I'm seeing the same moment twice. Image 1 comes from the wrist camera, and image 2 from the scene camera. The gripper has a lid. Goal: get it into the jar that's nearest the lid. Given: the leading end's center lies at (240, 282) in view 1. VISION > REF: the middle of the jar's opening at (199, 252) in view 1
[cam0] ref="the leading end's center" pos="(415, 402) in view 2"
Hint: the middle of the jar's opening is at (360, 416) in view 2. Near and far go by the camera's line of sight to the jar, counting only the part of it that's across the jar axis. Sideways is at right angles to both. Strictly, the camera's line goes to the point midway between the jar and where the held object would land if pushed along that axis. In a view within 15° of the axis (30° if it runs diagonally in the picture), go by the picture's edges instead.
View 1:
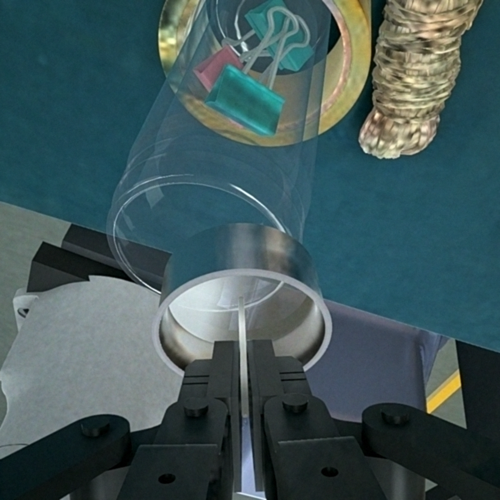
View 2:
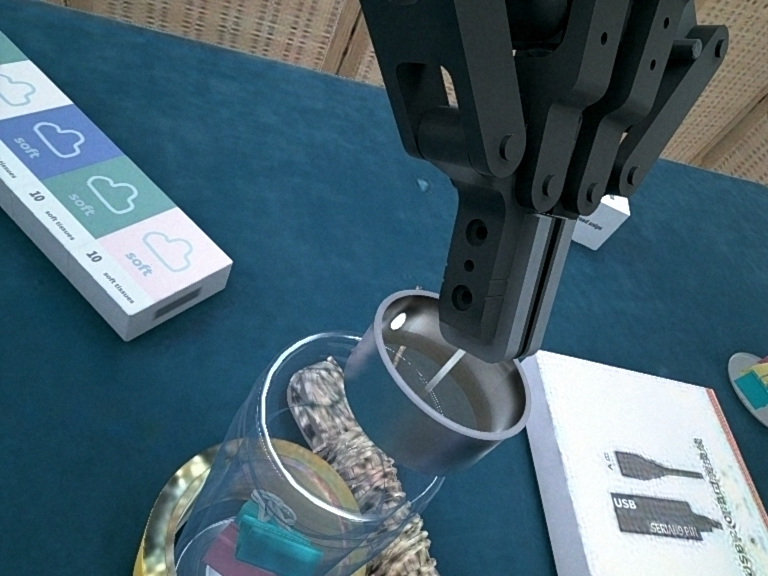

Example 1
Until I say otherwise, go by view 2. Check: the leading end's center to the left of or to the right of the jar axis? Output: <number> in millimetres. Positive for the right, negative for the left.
10

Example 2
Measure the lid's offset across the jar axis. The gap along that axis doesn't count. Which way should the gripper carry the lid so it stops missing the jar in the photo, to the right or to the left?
It should carry it to the left.

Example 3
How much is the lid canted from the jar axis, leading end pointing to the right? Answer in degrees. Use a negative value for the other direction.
-1

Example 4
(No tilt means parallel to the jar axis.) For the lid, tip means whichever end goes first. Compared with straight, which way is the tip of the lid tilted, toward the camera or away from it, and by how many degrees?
Toward the camera, 11°

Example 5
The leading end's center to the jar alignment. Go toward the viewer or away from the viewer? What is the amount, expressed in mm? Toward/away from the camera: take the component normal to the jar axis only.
toward, 11 mm
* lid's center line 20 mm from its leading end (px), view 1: (242, 331)
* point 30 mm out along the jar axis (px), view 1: (178, 327)
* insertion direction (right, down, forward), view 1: [0.14, -0.70, 0.70]
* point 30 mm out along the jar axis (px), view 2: (401, 363)
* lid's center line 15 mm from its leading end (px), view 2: (443, 372)
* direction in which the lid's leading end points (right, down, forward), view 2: [-0.49, 0.68, 0.55]
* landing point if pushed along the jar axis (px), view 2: (404, 414)
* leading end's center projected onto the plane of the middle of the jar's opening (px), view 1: (244, 264)
